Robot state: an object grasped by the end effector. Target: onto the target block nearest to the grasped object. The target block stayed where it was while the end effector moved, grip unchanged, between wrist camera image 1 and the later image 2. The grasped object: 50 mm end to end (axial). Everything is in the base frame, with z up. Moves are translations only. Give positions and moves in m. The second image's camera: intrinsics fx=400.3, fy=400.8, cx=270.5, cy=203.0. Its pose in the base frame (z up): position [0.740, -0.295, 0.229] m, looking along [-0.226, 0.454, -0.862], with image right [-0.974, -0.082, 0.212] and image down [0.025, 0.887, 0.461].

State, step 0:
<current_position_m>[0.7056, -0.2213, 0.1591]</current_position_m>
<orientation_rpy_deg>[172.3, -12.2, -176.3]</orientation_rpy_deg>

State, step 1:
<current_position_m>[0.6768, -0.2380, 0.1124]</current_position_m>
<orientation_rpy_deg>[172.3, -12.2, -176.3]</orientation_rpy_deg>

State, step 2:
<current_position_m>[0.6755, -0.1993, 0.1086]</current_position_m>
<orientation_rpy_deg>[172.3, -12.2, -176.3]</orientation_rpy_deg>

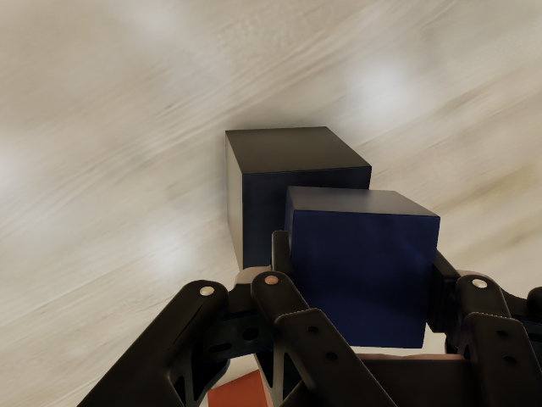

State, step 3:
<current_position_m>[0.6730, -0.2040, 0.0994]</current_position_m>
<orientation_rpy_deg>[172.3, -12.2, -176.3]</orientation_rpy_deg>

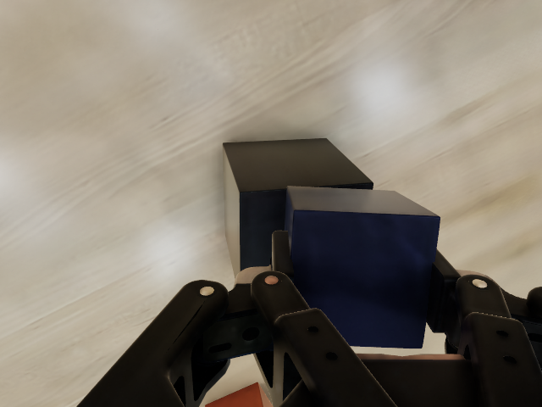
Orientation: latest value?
[172.3, -12.2, -176.3]
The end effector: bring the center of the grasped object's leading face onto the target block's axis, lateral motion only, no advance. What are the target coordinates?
[0.6832, -0.1923, 0.0994]
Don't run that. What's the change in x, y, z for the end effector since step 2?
[-0.0025, -0.0047, -0.0092]
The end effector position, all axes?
[0.6730, -0.2040, 0.0994]
